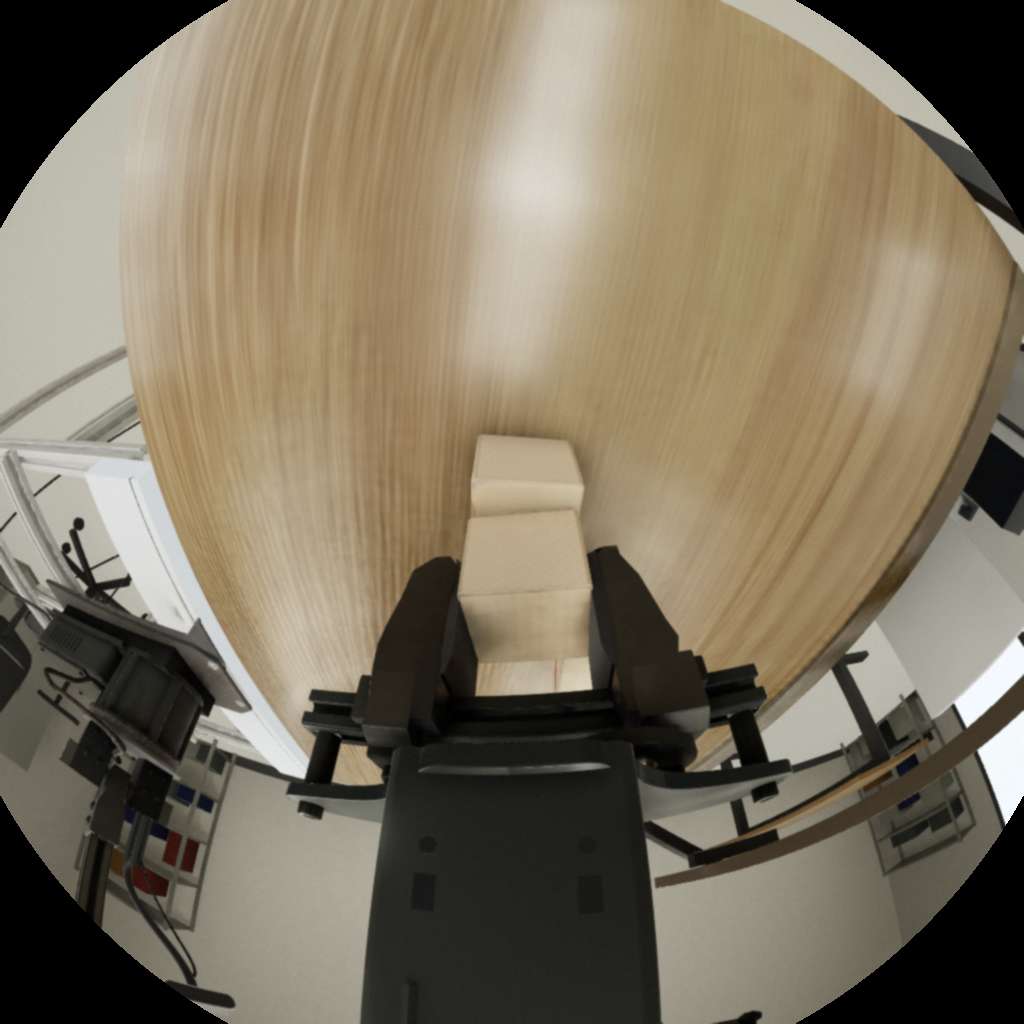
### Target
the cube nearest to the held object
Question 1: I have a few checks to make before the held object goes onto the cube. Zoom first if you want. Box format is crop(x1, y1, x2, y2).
crop(450, 430, 710, 690)
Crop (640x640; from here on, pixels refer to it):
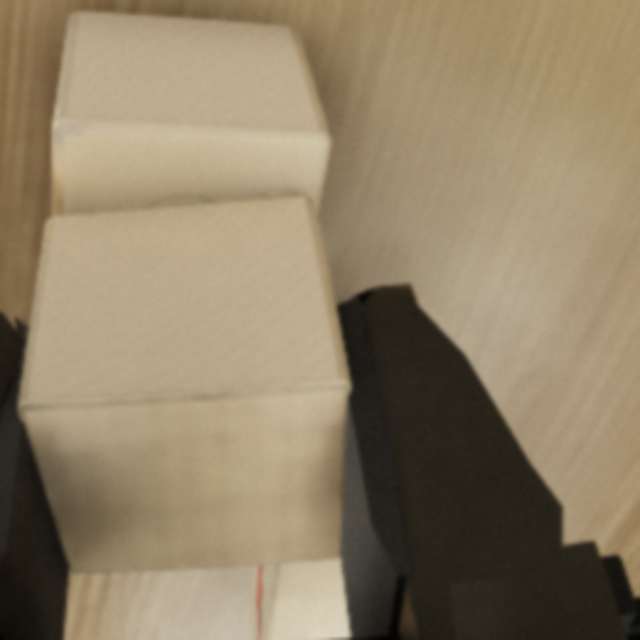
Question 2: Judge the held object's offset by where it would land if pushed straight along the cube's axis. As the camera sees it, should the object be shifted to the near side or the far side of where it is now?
the near side
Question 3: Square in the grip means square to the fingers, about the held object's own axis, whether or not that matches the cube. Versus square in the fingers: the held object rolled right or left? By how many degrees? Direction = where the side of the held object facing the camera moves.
0°
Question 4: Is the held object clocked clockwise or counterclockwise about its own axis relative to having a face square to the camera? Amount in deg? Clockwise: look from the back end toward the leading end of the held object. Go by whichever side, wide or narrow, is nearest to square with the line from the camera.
counterclockwise, 3°
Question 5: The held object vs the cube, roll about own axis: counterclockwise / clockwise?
counterclockwise
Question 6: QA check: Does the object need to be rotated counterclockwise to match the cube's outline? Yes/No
No
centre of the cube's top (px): (184, 236)
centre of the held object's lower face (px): (190, 302)
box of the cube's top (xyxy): [50, 122, 336, 332]
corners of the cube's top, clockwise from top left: (51, 122), (336, 137), (296, 332), (50, 322)
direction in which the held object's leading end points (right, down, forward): [0.00, -0.58, 0.81]
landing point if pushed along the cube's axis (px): (190, 295)
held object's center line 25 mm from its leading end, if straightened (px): (200, 461)
